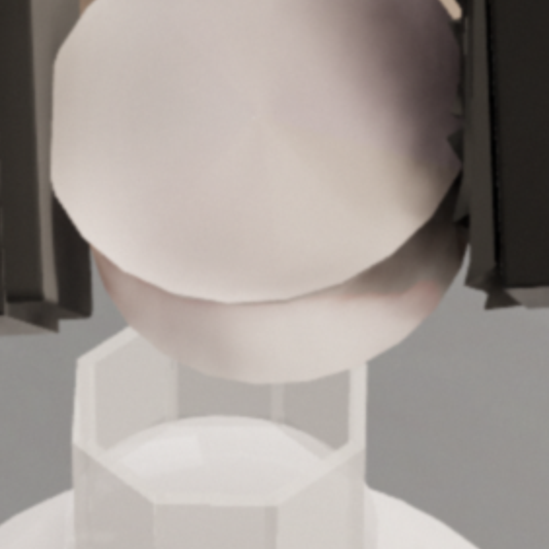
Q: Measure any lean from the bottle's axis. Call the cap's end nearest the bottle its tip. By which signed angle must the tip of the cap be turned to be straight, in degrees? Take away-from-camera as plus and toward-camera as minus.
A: -19°
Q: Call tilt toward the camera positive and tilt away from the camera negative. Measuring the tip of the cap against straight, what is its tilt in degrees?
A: -19°
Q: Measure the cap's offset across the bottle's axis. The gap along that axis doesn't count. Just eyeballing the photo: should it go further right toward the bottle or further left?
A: It should go further left.
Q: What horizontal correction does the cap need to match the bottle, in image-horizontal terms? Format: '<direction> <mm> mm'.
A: left 5.2 mm
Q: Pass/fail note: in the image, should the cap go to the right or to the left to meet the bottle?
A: To the left
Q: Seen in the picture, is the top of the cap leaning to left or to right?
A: left
